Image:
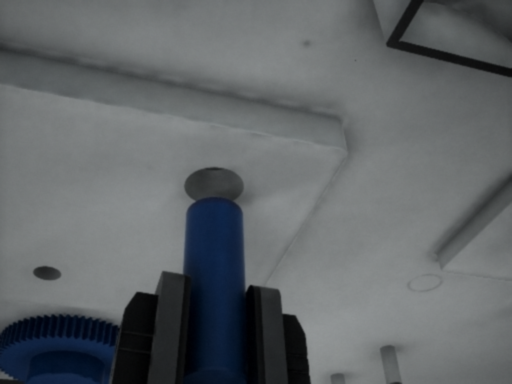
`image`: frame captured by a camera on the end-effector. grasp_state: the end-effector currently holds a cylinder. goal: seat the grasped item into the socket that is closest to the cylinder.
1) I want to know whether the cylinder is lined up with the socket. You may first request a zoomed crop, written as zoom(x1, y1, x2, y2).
zoom(100, 80, 390, 370)
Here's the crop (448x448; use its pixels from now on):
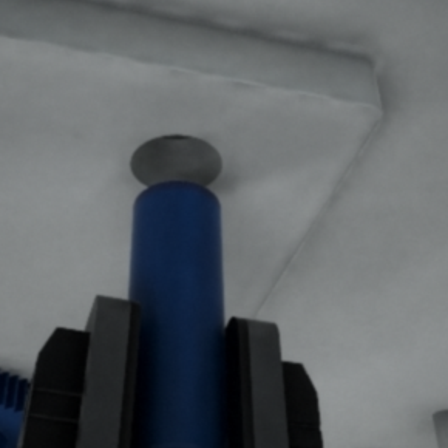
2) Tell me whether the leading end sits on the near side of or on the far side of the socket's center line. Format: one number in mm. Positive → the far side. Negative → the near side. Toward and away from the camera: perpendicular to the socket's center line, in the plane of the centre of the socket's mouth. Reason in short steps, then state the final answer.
Leading end at (177, 208), socket at (176, 165)
Gap along the axis ≈ 8.6 mm
Pushed straight in, it lands at (177, 171)
Its miss has a component of 6.0 px to the far side
Scale that way ≈ 3.39 px/mm
Offset = 6.0 / 3.39 = 1.8 mm
Final answer: 1.8
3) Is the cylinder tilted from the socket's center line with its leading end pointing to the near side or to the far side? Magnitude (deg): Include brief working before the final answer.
If it were straight, the cylinder would be seen about 53° from end-on
It's seen about 49° from end-on
Its tail end leans 53 - 49 = 4° to the near side, so its leading end points to the far side
Final answer: 4° to the far side
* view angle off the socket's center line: 51°
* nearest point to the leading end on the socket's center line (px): (176, 202)
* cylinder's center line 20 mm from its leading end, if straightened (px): (177, 304)
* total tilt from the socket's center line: 4°
